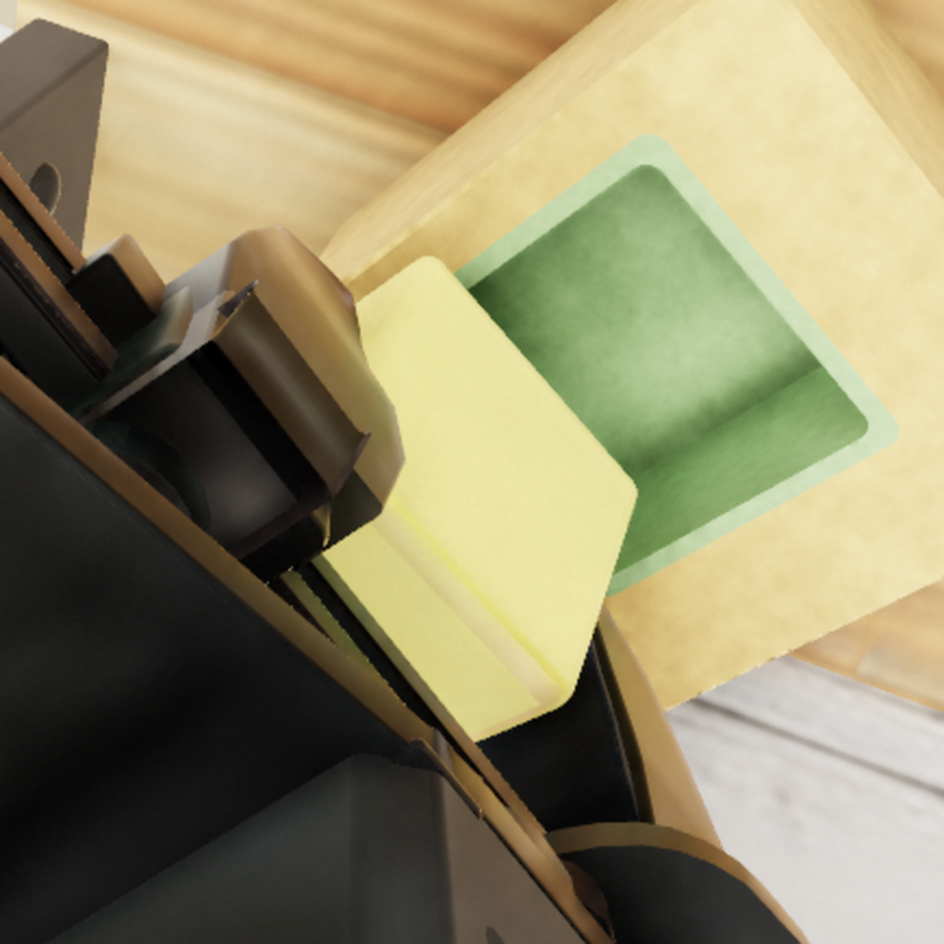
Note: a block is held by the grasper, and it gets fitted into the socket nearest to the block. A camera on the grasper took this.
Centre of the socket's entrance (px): [624, 387]
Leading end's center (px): [432, 436]
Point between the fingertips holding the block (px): [390, 500]
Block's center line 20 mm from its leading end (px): [363, 565]
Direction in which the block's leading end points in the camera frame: [0.31, -0.56, 0.77]
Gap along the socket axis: 1.5 mm
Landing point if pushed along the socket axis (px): [435, 427]
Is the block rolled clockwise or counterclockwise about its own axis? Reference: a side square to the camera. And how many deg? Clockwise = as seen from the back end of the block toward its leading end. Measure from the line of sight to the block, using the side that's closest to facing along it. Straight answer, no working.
Clockwise, 25 degrees
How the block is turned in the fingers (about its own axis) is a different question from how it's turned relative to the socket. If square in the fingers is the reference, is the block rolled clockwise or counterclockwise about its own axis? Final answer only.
Counterclockwise
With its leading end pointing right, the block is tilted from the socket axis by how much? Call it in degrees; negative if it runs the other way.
3
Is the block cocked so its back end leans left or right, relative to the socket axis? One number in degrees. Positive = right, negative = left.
-3
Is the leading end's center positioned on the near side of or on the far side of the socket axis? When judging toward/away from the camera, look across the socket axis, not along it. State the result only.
Far side
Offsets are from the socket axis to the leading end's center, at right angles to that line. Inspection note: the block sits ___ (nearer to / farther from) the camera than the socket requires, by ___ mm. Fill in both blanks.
Farther from, 11.1 mm
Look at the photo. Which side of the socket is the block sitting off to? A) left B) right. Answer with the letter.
A
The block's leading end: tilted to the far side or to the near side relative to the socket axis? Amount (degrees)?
Near side, 3 degrees
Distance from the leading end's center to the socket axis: 19.0 mm
